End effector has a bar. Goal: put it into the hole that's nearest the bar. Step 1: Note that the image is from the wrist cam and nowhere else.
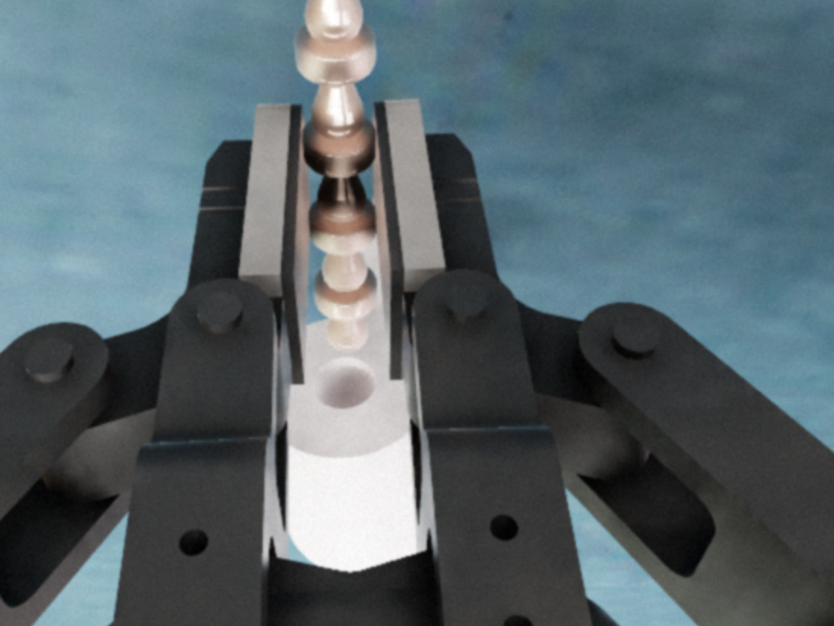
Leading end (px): (347, 340)

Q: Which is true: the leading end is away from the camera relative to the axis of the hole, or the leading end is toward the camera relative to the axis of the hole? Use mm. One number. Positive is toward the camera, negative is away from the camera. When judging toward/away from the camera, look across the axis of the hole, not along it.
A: -1.8

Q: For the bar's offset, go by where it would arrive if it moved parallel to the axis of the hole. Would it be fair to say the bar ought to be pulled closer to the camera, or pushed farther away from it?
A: pulled
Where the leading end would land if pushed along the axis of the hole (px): (351, 373)

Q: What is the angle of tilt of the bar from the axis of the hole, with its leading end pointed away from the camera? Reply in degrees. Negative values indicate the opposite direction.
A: 1

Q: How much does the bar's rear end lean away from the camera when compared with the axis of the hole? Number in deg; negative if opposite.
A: -1
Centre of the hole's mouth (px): (344, 382)

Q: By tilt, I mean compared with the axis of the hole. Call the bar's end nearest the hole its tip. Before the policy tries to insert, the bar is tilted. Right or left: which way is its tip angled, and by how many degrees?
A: Left, 3 degrees
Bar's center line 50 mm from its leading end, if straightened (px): (319, 118)

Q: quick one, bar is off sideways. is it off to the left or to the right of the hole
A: to the right

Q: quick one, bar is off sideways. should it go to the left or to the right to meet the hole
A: to the left
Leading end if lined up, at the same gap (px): (339, 349)
